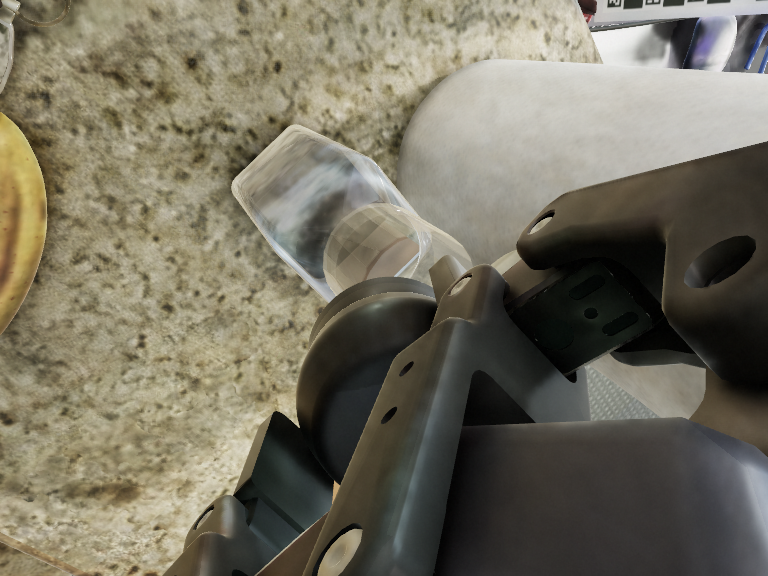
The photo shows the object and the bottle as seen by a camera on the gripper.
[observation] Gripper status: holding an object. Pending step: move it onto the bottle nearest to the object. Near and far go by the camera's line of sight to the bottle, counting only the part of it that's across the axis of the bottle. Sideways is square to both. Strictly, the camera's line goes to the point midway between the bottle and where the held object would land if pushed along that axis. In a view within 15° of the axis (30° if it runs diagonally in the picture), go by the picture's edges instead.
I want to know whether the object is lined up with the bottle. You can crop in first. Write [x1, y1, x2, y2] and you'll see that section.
[200, 110, 610, 520]
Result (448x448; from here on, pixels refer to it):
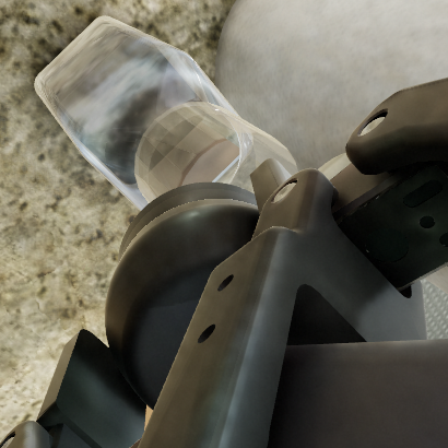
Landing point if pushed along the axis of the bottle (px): (176, 231)
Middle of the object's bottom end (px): (205, 265)
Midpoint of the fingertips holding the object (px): (194, 277)
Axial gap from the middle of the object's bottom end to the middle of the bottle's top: 22.4 mm
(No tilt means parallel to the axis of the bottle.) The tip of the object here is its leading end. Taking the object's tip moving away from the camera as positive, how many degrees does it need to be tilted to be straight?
-14.6°
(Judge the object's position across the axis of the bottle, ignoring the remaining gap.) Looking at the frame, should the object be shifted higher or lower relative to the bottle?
Higher
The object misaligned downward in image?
Yes
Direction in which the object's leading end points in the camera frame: [-0.11, -0.30, 0.95]
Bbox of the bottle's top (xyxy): [175, 135, 300, 262]
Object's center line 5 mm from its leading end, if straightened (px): (213, 274)
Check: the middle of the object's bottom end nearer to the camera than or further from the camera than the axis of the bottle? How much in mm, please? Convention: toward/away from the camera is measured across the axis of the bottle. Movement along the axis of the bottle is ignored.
9.2 mm nearer
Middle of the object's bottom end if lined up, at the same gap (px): (276, 231)
